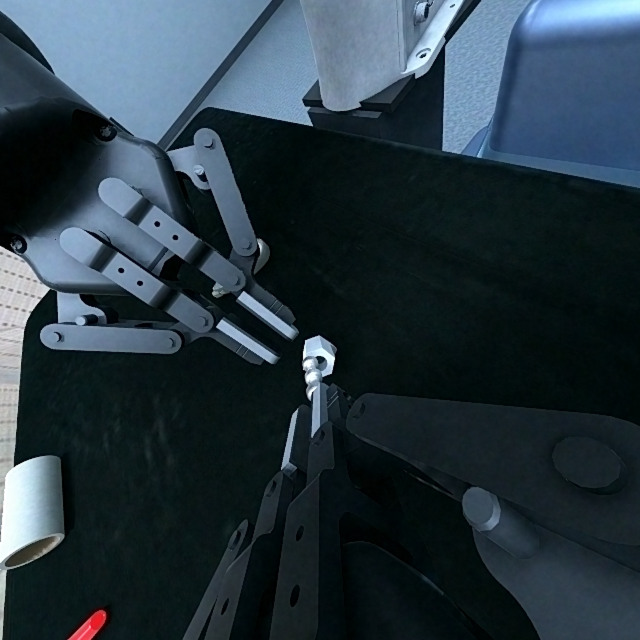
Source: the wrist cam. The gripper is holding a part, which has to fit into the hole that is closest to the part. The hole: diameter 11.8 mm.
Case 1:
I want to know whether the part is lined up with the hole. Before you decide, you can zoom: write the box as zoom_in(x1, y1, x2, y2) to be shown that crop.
zoom_in(250, 340, 350, 440)
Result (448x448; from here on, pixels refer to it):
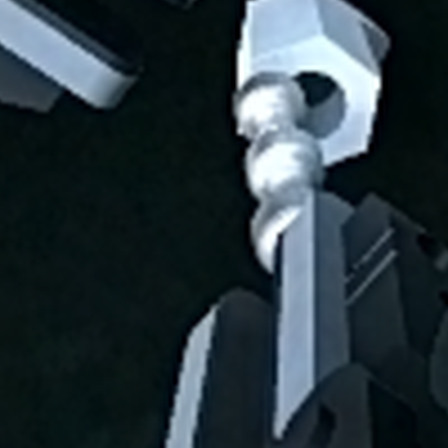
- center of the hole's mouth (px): (310, 106)
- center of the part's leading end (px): (268, 100)
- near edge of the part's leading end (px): (264, 70)
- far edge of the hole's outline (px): (314, 141)
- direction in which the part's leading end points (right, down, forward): [-0.17, -0.35, 0.92]
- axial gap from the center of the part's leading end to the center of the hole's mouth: 2 mm
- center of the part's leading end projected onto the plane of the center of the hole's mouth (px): (268, 96)
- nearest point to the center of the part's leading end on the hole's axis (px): (310, 111)

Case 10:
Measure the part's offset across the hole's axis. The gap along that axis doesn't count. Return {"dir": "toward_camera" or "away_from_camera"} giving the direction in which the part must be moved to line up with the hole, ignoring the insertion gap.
{"dir": "away_from_camera"}

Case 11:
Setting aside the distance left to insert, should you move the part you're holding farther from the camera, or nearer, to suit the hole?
Farther

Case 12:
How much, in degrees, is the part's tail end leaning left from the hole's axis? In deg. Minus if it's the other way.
-4.4

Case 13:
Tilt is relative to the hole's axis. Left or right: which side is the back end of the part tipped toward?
Right

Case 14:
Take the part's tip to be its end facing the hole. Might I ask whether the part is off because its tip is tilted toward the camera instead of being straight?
Yes

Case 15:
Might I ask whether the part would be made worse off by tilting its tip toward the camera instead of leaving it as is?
Yes
